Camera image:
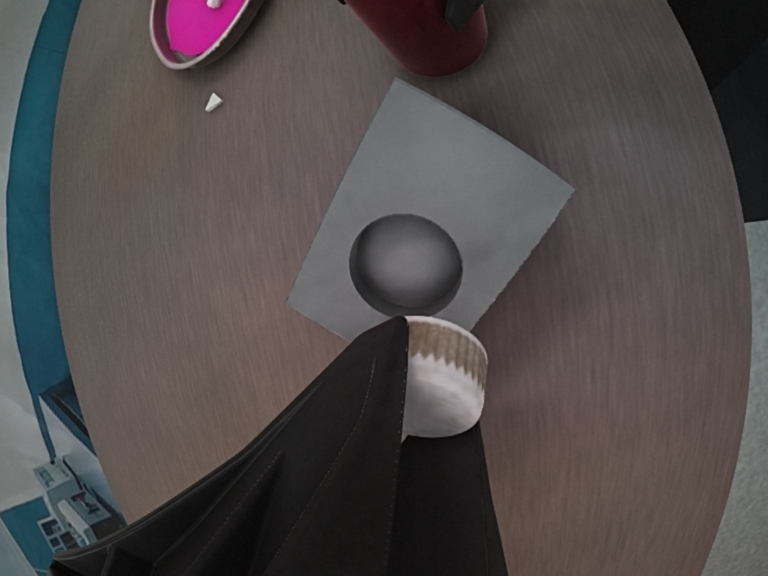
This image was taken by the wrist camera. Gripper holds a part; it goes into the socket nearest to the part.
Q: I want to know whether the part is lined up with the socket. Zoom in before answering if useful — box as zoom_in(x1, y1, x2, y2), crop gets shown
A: zoom_in(310, 140, 590, 420)
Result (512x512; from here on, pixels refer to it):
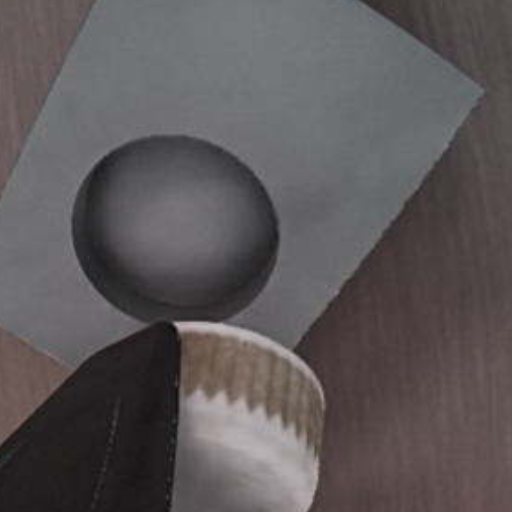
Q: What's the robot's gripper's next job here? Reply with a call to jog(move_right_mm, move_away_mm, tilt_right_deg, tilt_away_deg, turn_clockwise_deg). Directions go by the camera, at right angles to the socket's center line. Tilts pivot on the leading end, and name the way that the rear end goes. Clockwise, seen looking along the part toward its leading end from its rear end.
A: jog(-12.2, -6.7, -2, -17, 0)
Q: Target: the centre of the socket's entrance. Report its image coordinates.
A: [172, 237]
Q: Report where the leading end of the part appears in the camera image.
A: [211, 397]
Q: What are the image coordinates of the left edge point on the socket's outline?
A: [72, 209]
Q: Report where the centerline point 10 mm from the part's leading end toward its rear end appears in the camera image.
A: [198, 461]
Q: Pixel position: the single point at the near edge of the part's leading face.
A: [240, 326]
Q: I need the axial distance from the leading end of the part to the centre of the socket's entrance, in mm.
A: 31.1 mm
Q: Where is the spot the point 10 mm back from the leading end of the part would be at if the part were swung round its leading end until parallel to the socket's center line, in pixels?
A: [201, 446]
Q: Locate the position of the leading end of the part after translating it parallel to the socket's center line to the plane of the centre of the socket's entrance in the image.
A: [231, 291]
